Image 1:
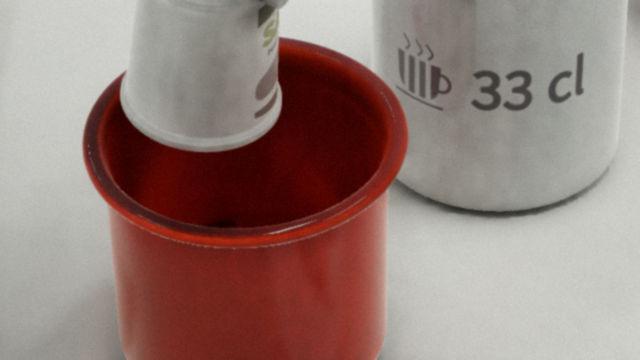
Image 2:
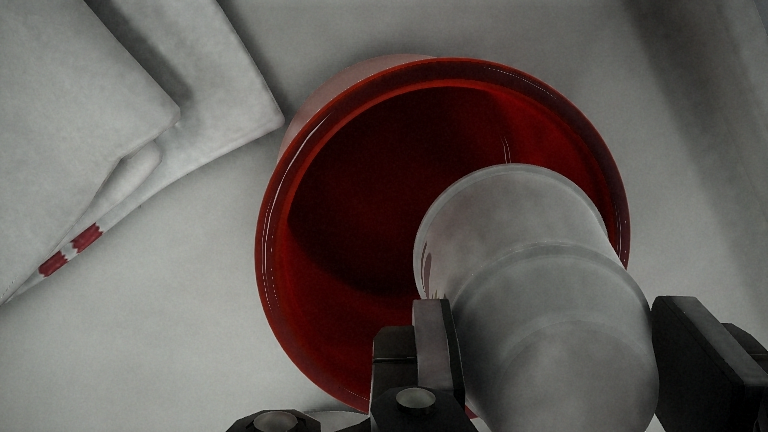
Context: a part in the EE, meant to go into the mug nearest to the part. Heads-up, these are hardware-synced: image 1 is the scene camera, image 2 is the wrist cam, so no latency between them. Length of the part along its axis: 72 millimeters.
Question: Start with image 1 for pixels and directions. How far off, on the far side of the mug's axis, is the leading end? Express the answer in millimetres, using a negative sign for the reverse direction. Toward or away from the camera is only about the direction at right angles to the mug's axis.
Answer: +7.0
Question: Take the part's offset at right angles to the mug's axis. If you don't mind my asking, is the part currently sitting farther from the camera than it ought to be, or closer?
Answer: farther
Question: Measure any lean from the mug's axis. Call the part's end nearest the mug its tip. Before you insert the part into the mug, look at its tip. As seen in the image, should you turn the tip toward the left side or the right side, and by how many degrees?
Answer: The right side, 6 degrees
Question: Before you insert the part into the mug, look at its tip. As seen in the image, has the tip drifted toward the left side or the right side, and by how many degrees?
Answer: The left side, 6 degrees
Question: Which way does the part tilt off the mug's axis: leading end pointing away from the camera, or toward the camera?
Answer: Away
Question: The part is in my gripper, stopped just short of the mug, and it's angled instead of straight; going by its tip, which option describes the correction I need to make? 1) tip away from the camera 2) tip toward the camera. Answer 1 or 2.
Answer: 2
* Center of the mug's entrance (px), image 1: [246, 131]
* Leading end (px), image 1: [201, 99]
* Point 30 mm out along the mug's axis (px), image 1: [241, 46]
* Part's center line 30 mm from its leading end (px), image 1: [207, 16]
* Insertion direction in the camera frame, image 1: [0.02, 0.77, 0.64]
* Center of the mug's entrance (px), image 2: [445, 252]
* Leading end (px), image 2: [510, 257]
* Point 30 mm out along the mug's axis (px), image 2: [473, 295]
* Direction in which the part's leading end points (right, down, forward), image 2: [-0.01, -0.28, 0.96]
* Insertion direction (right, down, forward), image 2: [-0.13, -0.26, 0.96]
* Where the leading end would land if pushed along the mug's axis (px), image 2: [502, 248]
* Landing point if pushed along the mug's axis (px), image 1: [202, 119]
